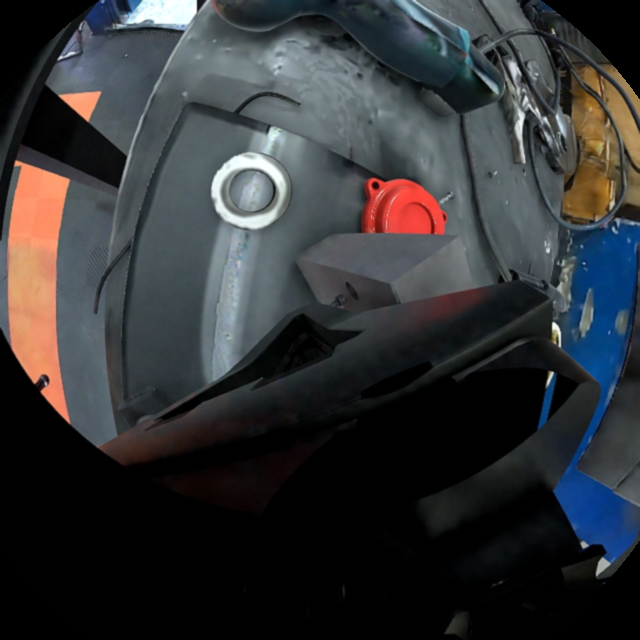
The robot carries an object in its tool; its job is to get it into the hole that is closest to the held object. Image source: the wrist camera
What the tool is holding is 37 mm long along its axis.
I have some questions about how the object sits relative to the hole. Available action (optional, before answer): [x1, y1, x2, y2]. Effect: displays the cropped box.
[290, 250, 390, 350]
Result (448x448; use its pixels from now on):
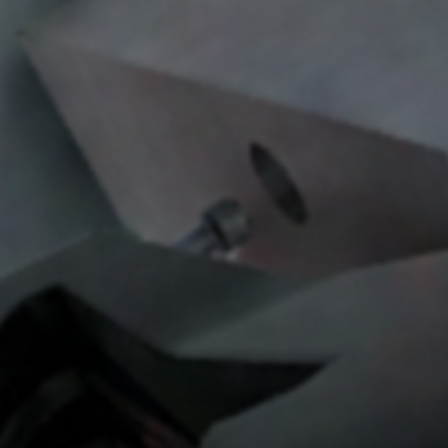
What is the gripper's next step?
Move the object 8 mm nearer to the camera. Then push it straight in.
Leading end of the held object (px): (241, 216)
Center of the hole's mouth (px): (278, 184)
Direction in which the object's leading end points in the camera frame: [0.83, -0.54, 0.13]
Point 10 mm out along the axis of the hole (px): (171, 255)
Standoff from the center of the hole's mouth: 2 mm
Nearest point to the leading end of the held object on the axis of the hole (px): (260, 196)
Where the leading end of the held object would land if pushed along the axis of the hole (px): (258, 205)
